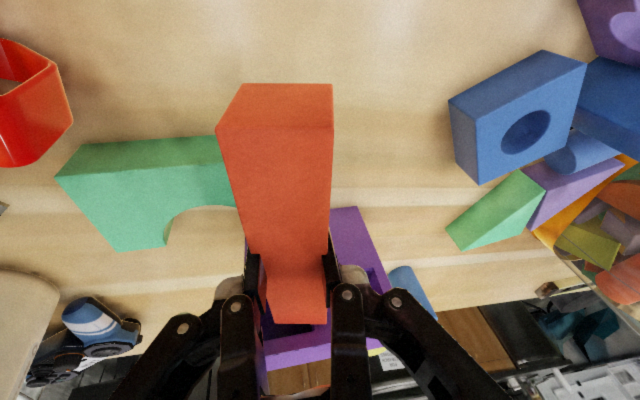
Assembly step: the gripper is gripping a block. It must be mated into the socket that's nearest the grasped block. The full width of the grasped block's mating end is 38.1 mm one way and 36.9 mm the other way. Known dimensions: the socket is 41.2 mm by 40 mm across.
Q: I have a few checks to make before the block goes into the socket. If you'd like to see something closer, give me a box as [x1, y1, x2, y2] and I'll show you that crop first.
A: [180, 110, 470, 400]
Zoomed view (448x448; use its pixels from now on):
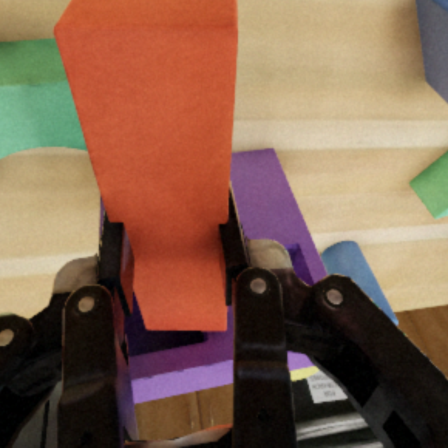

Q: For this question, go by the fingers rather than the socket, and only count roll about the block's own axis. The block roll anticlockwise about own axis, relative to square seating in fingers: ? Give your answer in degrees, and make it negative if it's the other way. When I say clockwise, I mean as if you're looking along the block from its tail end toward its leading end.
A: -8

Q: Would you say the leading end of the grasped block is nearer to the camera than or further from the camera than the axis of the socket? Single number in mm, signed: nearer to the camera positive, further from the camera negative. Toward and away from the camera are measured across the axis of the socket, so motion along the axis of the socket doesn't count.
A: -4.2

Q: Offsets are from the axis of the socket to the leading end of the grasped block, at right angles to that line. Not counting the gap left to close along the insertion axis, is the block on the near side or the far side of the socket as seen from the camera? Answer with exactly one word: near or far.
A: far
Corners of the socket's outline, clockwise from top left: [116, 271], [195, 259], [209, 341], [117, 359]

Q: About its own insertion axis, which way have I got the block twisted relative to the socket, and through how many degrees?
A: Clockwise, through 12 degrees.

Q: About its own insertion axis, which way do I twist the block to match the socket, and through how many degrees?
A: Counterclockwise, through 12 degrees.
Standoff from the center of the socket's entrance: 1.0 mm

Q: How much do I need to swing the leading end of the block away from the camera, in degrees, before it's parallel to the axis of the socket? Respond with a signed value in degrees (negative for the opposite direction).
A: -1

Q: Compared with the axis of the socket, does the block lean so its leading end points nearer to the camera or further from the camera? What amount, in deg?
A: 1° further
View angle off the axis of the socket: 25°
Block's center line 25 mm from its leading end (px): [186, 265]
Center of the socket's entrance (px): [159, 304]

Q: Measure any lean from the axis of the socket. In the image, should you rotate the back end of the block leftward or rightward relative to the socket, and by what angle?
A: Rightward, 2°
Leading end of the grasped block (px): [189, 290]
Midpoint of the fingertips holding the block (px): [171, 195]
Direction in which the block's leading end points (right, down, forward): [0.00, 0.71, 0.70]
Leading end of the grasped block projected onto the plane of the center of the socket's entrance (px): [189, 291]
